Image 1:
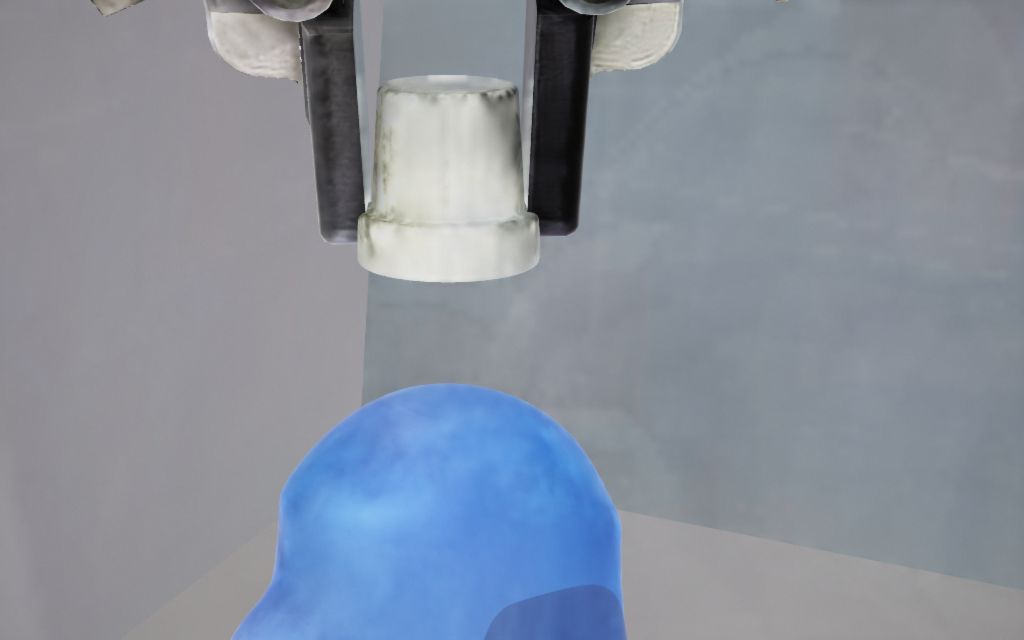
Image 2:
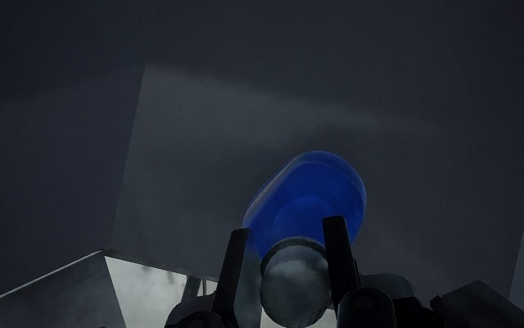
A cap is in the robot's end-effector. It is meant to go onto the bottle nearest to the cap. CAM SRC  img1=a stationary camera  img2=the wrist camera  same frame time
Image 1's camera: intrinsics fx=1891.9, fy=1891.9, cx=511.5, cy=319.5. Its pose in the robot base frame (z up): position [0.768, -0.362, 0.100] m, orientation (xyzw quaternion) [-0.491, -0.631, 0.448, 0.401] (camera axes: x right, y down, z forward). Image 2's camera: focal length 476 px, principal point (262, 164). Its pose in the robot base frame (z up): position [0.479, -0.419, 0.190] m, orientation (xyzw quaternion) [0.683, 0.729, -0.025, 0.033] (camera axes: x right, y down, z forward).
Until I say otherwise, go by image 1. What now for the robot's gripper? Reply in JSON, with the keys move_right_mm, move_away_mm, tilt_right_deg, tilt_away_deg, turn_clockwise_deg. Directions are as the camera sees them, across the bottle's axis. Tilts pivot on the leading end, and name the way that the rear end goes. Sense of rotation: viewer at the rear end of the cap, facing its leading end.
{"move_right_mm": 0.8, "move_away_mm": 7.1, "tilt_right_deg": 3, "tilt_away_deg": -1, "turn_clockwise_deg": 0}

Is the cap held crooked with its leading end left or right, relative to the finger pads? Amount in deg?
Left, 1°
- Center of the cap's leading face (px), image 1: (448, 261)
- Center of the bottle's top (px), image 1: (446, 392)
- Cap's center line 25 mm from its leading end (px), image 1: (448, 83)
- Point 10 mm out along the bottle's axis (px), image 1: (450, 327)
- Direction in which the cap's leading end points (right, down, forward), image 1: [-0.01, 0.96, 0.26]
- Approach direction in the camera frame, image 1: [-0.07, 0.96, 0.28]
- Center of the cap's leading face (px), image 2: (299, 274)
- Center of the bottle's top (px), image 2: (299, 240)
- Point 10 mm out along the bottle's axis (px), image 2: (299, 245)
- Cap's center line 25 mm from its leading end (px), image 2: (293, 295)
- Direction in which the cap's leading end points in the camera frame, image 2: [0.14, 0.00, 0.99]
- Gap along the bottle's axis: 21.8 mm
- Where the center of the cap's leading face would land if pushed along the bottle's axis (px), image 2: (299, 260)
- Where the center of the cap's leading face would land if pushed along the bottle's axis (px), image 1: (439, 408)
